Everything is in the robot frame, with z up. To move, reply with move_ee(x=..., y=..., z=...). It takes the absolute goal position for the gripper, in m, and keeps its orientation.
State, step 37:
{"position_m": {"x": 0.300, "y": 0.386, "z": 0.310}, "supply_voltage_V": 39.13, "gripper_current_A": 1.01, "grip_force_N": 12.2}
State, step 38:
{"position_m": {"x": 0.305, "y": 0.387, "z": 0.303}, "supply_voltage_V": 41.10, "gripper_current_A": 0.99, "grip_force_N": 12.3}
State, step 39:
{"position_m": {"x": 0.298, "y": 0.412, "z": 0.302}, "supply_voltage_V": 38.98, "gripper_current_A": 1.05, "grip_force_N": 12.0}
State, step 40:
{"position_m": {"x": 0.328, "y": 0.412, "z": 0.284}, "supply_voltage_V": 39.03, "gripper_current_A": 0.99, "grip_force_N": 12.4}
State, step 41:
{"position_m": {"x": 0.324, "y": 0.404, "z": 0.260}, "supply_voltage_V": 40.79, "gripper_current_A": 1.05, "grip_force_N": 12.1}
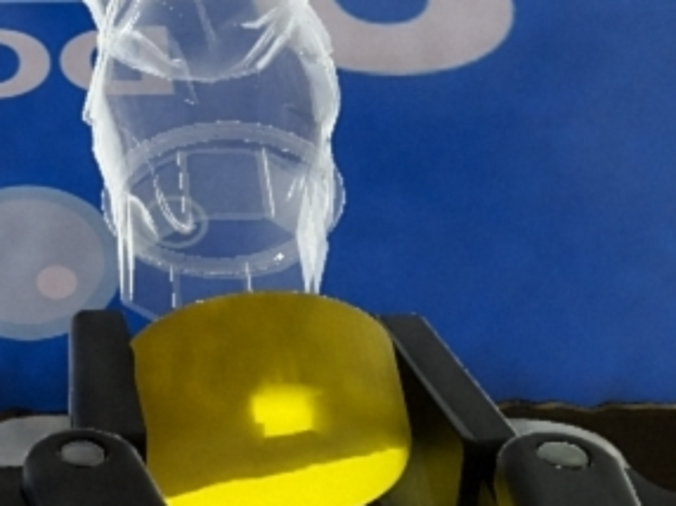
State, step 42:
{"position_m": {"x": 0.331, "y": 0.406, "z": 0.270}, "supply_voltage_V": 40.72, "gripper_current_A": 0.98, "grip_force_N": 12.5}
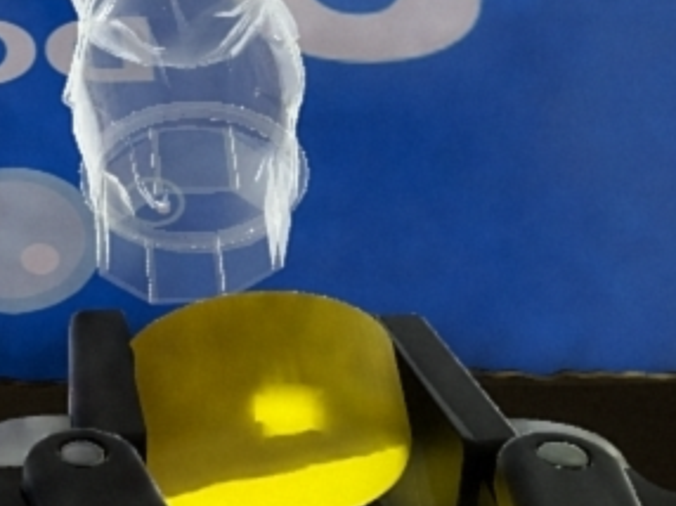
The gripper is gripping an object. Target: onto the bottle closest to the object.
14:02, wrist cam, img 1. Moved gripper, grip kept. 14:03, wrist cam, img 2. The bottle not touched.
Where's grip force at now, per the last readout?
12.5 N
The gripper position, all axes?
{"x": 0.331, "y": 0.406, "z": 0.270}
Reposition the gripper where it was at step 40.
move_ee(x=0.328, y=0.412, z=0.284)
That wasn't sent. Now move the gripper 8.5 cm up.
move_ee(x=0.331, y=0.406, z=0.355)
